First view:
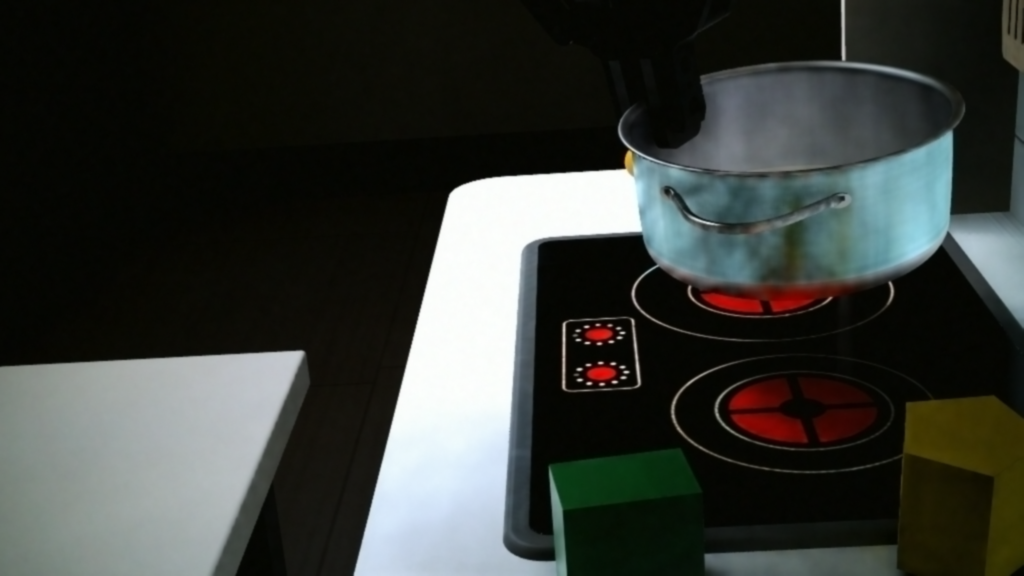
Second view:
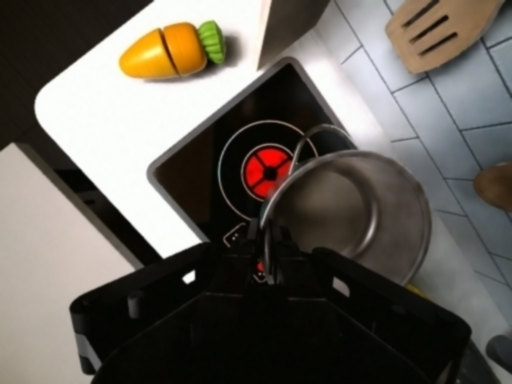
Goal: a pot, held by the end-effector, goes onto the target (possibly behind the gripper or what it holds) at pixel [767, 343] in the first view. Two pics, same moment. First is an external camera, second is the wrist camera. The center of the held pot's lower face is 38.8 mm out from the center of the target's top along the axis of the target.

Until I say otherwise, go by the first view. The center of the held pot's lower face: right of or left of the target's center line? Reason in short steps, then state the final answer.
Leading end at (794, 245), target at (767, 343)
Gap along the axis ≈ 38.8 mm
Pushed straight on, it lands at (794, 340)
Its miss has a component of 26.6 px right
Scale that way ≈ 2.65 px/mm
Offset = 26.6 / 2.65 = 10.0 mm
=> Right
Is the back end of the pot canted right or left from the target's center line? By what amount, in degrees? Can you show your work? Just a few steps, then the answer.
Leading end at (794, 245)
50 mm back along its center line: (787, 119)
If it were straight, that would be at (793, 115)
The difference has a component of 6.4 px left
At about 2.83 px/mm, that's 6.4 / 2.83 = 2.3 mm
Its back end leans asin(2.3 / 50) = 3° that way, so its leading end points right
=> Left, 3°
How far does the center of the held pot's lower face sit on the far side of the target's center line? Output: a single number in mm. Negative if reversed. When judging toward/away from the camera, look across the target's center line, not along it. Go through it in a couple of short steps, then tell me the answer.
The first view: leading end at (794, 245), target at (767, 343)
The second view: leading end at (318, 217), target at (298, 216)
Let g be the gap along the axis, d the offset away from the first view's camera, and s the offset to the right in the first view
s ≈ 10.1 mm
In the first view it looks 36.4 mm out along the axis: 0.91 g + 0.41 d = 36.4
In the second view it looks 15.4 mm out along the axis: 0.36 g - 0.86 d + 0.36 s = 15.4
Solving: g = 38.8 mm, d = 2.6 mm
=> +2.6
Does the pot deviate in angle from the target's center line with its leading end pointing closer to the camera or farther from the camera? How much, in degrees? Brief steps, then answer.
Leading end at (794, 245)
50 mm back along its center line: (787, 119)
If it were straight, that would be at (793, 115)
The difference has a component of 2.5 px closer to the camera
At about 0.73 px/mm, that's 2.5 / 0.73 = 3.4 mm
Its back end leans asin(3.4 / 50) = 4° that way, so its leading end points farther from the camera
=> Farther, 4°
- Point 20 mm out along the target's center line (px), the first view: (767, 294)
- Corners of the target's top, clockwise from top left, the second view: (149, 173), (290, 60), (423, 252), (305, 349)
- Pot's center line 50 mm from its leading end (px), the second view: (346, 239)
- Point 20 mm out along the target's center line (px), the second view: (304, 220)
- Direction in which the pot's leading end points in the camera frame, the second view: [-0.09, -0.19, 0.98]
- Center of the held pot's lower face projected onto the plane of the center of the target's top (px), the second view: (305, 209)
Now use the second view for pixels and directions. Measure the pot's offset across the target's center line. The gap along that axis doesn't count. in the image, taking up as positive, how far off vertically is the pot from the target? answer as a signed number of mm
+7.1 mm
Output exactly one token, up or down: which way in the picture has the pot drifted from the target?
up
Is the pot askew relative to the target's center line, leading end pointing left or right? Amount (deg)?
0°
